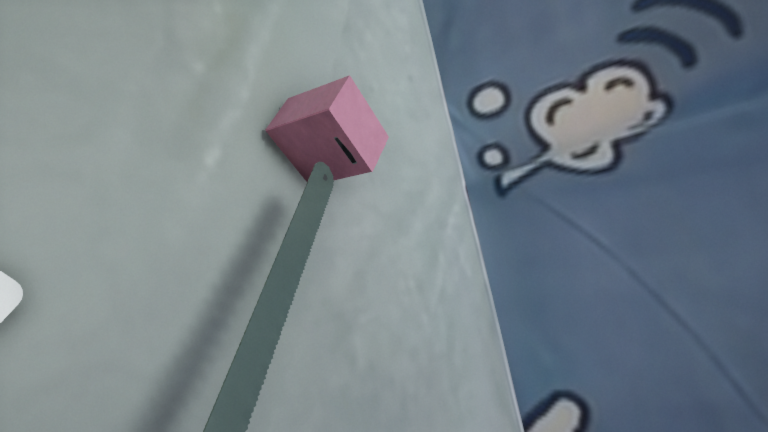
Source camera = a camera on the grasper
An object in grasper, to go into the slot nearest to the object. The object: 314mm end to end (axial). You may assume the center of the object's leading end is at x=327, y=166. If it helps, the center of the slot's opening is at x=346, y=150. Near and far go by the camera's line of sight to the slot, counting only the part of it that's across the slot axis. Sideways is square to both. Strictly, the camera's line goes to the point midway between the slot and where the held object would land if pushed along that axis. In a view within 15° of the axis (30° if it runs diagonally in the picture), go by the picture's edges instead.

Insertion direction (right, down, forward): [0.30, -0.73, 0.62]
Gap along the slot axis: 14 mm
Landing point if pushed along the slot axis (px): x=341, y=143
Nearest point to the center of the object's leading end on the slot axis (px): x=333, y=174
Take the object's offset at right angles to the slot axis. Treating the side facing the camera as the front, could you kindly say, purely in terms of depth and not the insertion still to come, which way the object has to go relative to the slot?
Toward the back
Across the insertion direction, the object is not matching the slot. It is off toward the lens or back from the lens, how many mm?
Toward the lens, 2 mm.
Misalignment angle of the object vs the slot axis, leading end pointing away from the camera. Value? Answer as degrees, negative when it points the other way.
+6.9
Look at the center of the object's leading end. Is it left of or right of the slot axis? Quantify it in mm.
Left, 3 mm
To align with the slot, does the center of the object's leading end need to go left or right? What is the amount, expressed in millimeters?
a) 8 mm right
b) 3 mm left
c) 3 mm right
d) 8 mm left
c
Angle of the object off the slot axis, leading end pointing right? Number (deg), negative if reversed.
-5.4
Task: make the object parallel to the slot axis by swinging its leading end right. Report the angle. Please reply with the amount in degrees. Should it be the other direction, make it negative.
+5.4
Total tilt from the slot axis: 8.8 deg
